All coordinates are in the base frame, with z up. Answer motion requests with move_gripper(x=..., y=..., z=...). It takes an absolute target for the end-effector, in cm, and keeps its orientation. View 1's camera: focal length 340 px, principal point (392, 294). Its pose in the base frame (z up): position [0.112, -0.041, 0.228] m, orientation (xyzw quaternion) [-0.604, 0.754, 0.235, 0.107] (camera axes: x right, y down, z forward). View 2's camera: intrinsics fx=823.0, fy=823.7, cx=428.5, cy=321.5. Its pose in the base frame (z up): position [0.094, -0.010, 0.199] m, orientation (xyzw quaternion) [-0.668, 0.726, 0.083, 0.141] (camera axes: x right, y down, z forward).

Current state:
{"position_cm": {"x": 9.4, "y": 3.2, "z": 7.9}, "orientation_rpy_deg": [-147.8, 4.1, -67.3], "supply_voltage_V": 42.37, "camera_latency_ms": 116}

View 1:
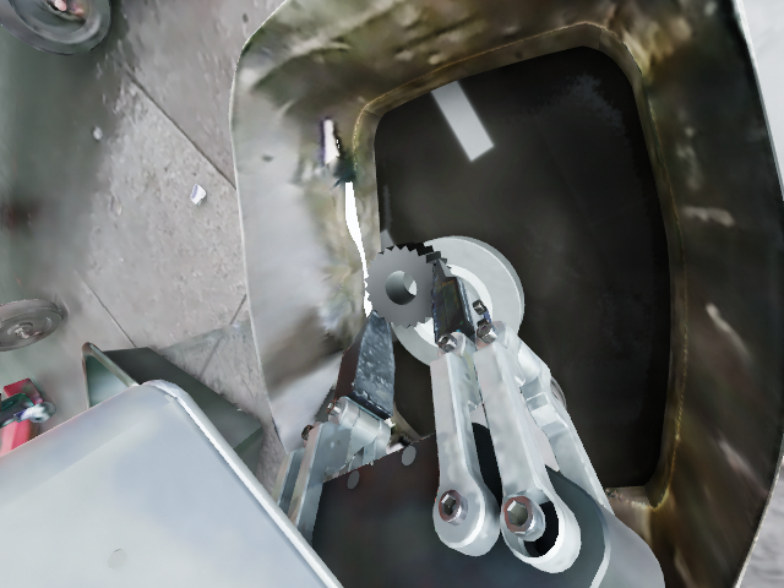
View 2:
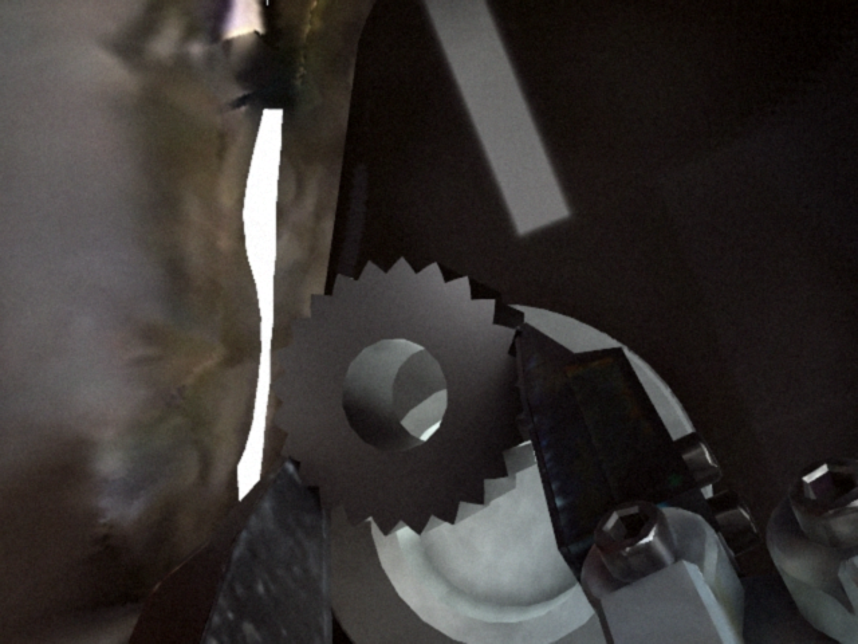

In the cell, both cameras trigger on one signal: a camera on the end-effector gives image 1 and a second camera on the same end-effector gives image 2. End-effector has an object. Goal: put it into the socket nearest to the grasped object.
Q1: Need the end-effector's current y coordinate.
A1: 3.2 cm
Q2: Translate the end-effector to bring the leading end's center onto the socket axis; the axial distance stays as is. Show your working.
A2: Now at {"x": 9.4, "y": 3.2, "z": 7.9}
Move by {"x": -2.5, "y": 0.1, "z": 0.0}
x: 9.4 - 2.5 = 6.9
y: 3.2 + 0.1 = 3.3
z: 7.9 + 0.0 = 7.9
Answer: move_gripper(x=6.9, y=3.3, z=7.9)
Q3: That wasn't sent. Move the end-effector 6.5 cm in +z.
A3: move_gripper(x=9.4, y=3.2, z=14.4)
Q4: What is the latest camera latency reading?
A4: 116 ms
